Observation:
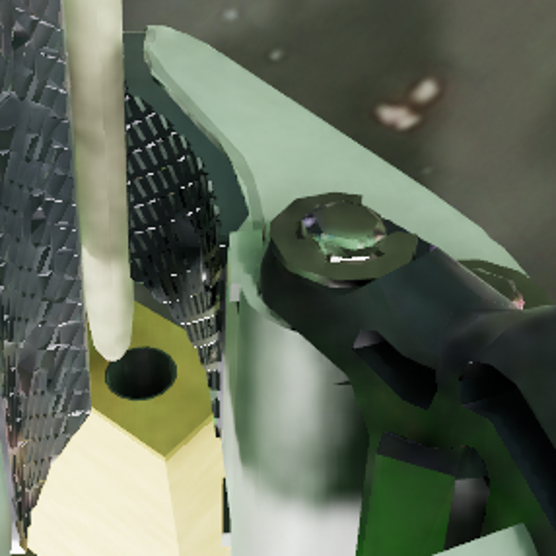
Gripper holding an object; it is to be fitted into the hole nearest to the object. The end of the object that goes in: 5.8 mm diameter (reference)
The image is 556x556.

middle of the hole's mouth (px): (140, 373)
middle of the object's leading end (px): (113, 355)
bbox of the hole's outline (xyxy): [107, 349, 174, 398]
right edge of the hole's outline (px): (174, 367)
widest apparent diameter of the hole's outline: 68 px
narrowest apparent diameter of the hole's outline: 49 px
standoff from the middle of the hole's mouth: 1.9 mm
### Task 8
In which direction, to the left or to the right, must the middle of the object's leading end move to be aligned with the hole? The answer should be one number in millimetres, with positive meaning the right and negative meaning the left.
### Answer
2.9
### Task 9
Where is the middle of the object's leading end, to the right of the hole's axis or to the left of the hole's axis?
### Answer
left
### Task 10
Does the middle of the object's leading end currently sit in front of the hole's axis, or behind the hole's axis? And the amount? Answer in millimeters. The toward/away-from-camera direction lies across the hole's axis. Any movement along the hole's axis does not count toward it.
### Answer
1.8 mm behind
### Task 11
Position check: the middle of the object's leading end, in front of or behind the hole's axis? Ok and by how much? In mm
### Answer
1.8 mm behind
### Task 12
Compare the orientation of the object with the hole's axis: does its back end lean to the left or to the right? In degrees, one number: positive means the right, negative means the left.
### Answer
5
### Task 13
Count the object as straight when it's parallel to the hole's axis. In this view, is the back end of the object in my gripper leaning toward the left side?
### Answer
No
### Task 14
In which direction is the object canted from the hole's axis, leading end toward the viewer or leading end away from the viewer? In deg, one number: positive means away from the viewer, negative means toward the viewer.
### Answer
-2
